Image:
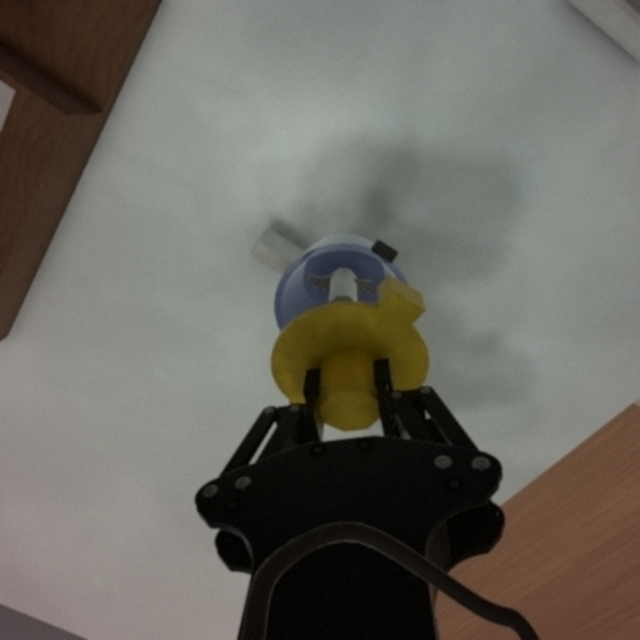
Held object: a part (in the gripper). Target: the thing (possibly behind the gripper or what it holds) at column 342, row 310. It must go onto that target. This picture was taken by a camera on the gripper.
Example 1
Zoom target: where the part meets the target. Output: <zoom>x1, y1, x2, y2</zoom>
<zoom>230, 170, 530, 470</zoom>
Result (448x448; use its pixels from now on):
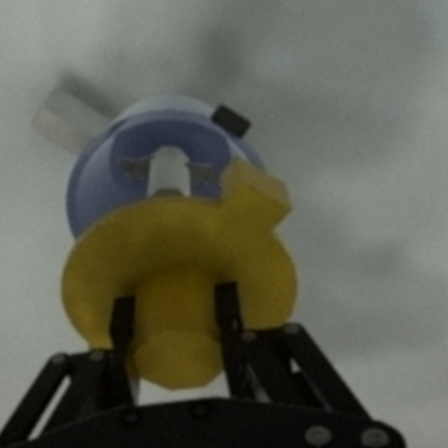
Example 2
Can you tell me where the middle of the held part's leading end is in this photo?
[177, 269]
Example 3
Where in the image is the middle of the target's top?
[168, 210]
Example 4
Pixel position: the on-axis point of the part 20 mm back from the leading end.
[178, 317]
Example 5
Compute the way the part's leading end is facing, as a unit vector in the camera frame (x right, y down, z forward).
[0.03, -0.62, 0.78]
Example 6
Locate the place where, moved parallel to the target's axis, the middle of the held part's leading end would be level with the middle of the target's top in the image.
[177, 237]
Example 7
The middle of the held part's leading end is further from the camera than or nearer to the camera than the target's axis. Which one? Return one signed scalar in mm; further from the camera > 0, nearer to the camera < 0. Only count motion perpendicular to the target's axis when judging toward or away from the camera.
+10.1
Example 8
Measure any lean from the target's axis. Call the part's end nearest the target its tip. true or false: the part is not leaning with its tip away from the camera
true
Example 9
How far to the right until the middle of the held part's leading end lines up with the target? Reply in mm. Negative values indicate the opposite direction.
-3.1
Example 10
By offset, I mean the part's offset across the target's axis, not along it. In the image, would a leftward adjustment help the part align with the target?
Yes
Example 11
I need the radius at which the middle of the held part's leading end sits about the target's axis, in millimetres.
10.6 mm
